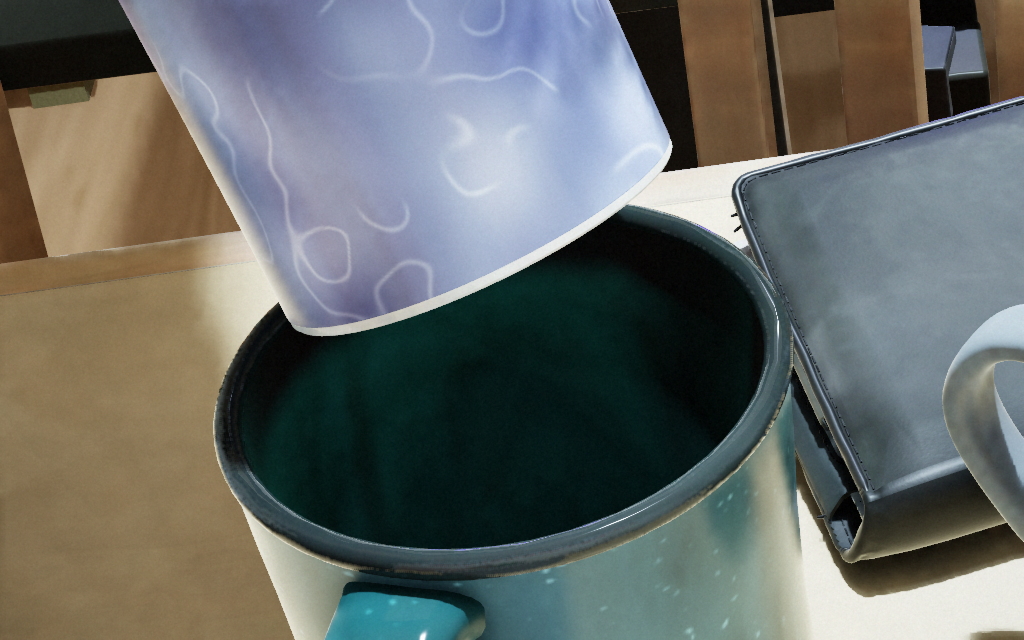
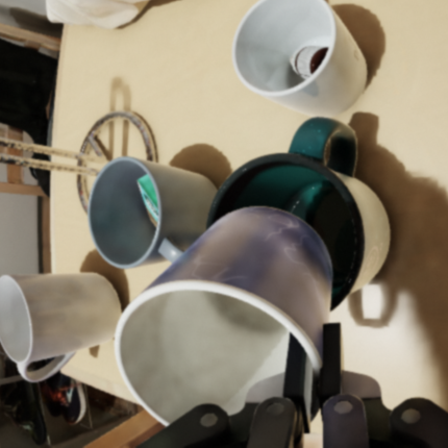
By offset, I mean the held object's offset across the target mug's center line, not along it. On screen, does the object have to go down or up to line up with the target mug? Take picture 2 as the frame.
Up

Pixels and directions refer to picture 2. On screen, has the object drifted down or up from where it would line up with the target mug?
Down

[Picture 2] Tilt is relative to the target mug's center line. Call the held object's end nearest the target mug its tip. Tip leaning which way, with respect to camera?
Away from the camera.

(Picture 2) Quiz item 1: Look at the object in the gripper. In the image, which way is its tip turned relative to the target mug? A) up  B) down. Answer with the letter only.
A
